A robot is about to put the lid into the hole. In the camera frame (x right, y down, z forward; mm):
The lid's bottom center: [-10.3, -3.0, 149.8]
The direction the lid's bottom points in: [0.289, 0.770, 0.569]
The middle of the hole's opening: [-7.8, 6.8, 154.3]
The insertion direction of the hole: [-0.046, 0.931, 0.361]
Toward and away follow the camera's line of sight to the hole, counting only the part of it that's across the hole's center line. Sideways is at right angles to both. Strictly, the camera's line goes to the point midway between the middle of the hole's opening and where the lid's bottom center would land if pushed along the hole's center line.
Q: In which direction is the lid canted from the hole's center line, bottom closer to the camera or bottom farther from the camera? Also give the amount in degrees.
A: Farther, 15°

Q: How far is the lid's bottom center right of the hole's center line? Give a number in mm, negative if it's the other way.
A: -3

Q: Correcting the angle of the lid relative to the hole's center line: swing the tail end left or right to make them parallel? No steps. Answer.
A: Right
